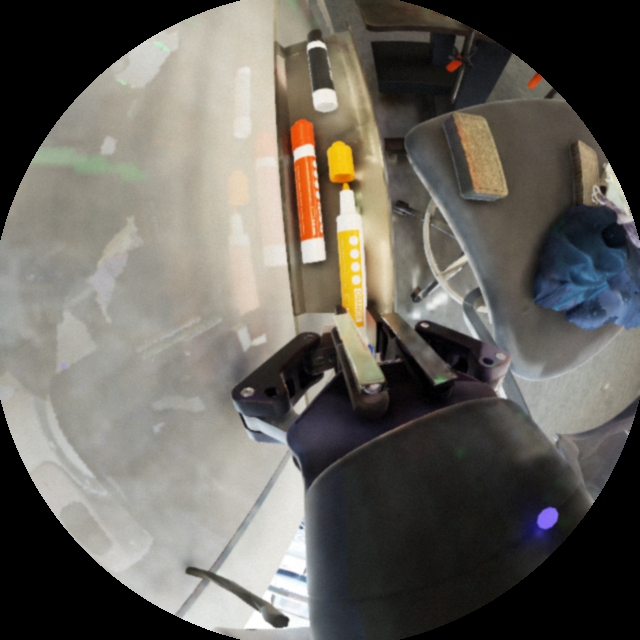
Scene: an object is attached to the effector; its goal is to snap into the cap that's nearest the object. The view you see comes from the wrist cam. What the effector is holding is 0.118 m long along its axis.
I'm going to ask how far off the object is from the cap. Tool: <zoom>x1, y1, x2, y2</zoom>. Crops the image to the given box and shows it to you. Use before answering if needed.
<zoom>290, 130, 390, 230</zoom>
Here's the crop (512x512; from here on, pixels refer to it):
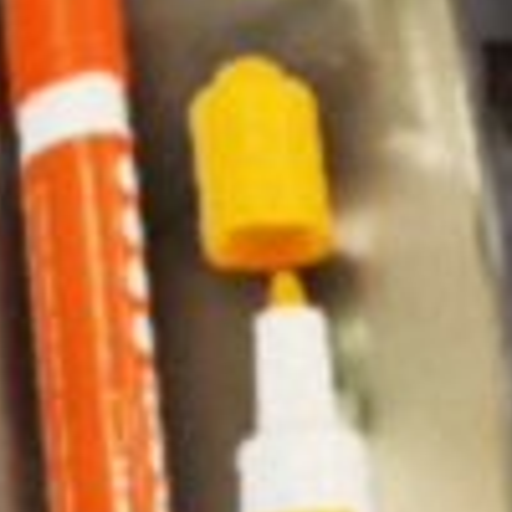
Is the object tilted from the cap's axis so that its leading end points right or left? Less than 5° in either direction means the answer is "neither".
neither
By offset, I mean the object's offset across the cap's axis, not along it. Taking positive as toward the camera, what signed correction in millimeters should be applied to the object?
-3.2 mm
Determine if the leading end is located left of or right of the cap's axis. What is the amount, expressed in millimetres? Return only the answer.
1.7 mm right
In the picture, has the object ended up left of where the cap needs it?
No
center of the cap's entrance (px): (269, 248)
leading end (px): (284, 274)
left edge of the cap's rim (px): (218, 253)
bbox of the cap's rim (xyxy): [219, 227, 318, 267]
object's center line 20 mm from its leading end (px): (300, 408)
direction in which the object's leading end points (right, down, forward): [-0.09, -0.97, -0.21]
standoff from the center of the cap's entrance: 5.8 mm
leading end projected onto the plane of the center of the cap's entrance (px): (280, 238)
